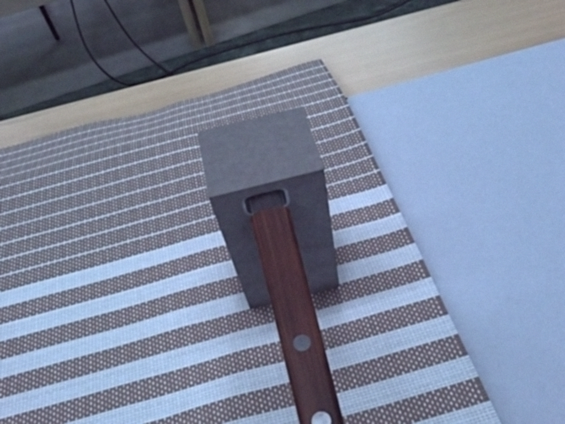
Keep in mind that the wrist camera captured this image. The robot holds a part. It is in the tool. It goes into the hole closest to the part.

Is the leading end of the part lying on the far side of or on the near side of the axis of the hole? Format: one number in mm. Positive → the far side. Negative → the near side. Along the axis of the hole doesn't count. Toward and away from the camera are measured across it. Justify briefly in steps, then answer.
Leading end at x=270, y=214, hole at x=265, y=201
Gap along the axis ≈ 11.8 mm
Pushed straight in, it lands at x=264, y=193
Its miss has a component of 8.1 px to the near side
Scale that way ≈ 1.59 px/mm
Offset = 8.1 / 1.59 = 5.1 mm
=> -5.1

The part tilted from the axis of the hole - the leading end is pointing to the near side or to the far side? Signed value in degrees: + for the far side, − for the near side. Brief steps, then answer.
If it were straight, the part would be seen about 50° from end-on
It's seen about 50° from end-on
Its rear end leans 50 - 50 = 0°
=> 0

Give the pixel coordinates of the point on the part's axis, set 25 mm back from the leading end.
x=282, y=264

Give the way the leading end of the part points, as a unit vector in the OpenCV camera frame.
[-0.20, -0.74, 0.64]
